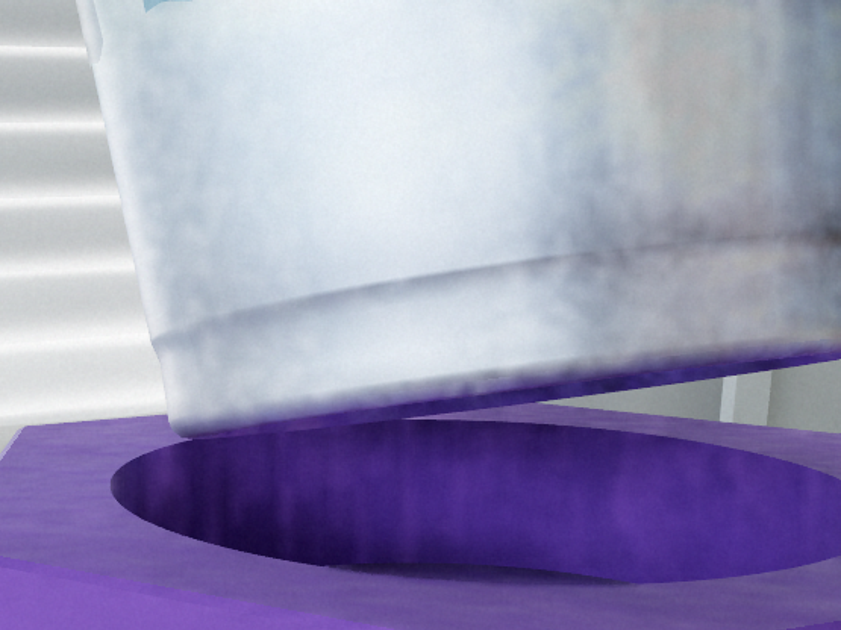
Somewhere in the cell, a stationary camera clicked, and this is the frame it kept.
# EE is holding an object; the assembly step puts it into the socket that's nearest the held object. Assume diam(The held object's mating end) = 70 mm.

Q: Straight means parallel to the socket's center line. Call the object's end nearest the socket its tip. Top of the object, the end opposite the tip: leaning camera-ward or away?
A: Away

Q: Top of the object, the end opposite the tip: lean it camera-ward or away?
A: Camera-ward

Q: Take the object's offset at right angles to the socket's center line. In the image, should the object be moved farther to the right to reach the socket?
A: No

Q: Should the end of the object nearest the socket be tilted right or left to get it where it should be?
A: left

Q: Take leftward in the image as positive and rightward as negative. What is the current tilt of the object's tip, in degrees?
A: -9.6°

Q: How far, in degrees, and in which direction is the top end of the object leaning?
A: 9.6° to the left
